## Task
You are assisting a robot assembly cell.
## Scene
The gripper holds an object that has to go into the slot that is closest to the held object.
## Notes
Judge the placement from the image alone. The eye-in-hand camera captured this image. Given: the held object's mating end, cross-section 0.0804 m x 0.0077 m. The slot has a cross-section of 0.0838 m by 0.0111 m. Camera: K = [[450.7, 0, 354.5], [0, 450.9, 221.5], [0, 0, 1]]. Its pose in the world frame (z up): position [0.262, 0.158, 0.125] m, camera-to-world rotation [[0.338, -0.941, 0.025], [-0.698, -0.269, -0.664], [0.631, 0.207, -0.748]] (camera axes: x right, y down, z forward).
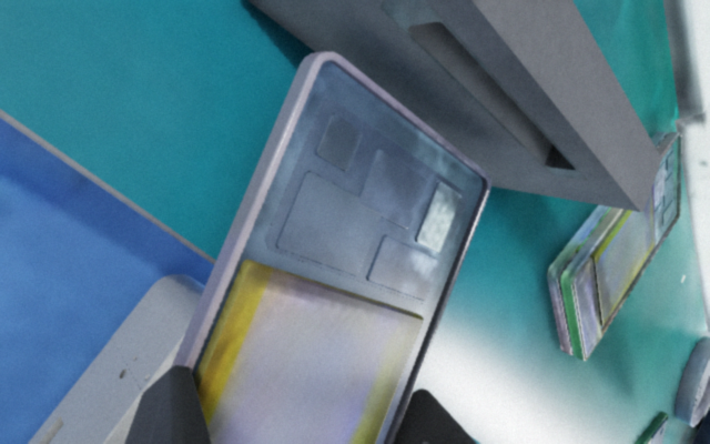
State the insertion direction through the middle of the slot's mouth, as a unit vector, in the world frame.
[1.00, -0.05, 0.00]
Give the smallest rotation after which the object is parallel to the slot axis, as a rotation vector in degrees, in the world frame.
[0, 0, 1]
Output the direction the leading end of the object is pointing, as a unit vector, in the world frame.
[1.00, -0.06, 0.00]
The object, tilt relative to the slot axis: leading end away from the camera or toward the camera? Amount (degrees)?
away, 1°
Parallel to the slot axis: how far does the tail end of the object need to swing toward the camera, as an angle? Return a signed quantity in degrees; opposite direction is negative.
-1
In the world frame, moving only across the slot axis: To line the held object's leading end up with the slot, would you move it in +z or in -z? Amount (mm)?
+z, 15.4 mm
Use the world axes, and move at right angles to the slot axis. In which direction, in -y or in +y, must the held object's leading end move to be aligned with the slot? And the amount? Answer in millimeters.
-y, 15.9 mm
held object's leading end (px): (418, 123)
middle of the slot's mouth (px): (506, 111)
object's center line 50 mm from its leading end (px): (353, 285)
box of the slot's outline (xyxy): [403, 21, 576, 170]
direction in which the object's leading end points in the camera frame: [0.38, -0.92, 0.07]
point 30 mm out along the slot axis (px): (469, 208)
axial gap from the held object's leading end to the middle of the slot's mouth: 12.3 mm
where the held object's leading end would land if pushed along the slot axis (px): (434, 84)
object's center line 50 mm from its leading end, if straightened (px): (354, 285)
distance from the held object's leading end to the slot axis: 22.1 mm
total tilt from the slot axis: 1°
